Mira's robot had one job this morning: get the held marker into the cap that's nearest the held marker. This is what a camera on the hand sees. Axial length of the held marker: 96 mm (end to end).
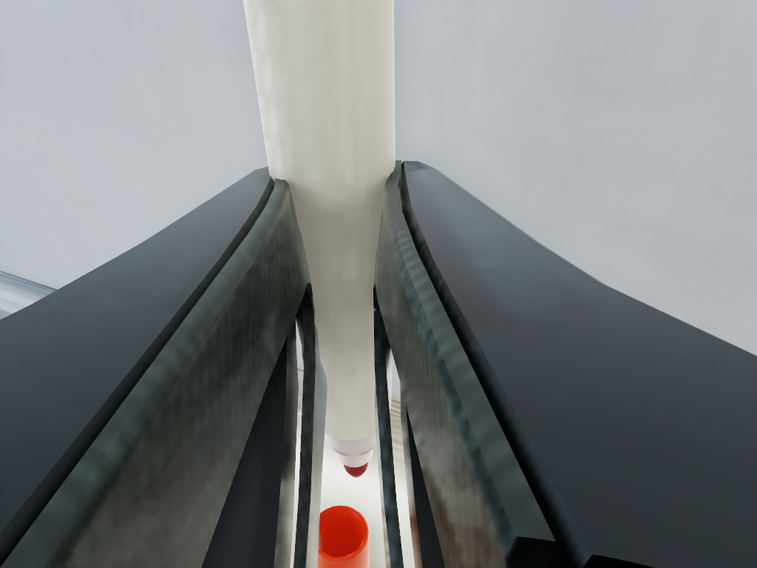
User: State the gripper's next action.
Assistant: Tilt the held marker's top 3° away from the camera, pivoting on its bottom. Move the held marker 0.37 cm left. Then slide it straight in.
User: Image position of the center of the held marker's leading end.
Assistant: (356, 473)
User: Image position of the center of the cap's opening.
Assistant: (339, 531)
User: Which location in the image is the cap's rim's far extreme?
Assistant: (337, 508)
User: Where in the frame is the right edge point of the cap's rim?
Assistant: (364, 528)
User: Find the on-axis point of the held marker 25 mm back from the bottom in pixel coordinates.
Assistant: (349, 386)
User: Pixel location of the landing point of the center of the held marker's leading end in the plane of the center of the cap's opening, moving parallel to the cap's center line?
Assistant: (360, 531)
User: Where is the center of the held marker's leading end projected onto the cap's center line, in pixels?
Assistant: (332, 473)
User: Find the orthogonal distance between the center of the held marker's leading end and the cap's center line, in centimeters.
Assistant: 0.38
